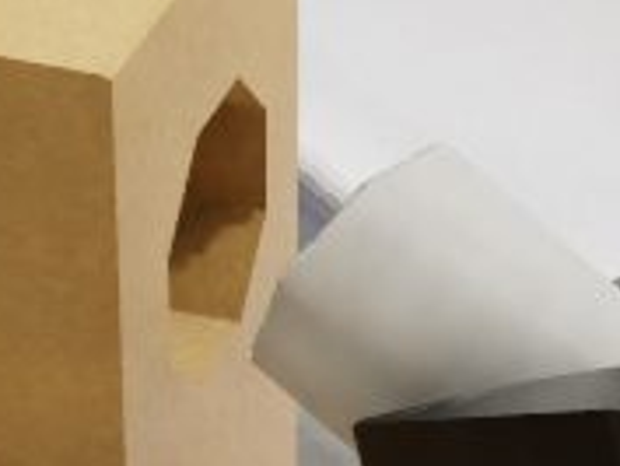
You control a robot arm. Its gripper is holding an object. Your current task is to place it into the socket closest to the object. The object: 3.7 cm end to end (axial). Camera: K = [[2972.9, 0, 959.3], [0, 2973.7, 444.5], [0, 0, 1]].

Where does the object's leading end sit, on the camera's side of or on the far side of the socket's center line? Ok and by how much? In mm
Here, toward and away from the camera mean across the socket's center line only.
0.4 mm to the camera's side
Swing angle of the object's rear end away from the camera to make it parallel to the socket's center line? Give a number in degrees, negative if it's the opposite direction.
+9
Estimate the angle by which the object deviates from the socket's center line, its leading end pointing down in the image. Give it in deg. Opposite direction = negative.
-29
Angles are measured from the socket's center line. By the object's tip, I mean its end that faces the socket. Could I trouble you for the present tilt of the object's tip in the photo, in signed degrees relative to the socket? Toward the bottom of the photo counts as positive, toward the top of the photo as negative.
-29°
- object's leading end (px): [357, 260]
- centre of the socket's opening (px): [219, 233]
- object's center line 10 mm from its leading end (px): [451, 340]
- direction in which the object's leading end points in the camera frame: [-0.76, -0.63, 0.15]
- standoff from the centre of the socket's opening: 11.1 mm
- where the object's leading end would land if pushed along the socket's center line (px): [218, 234]
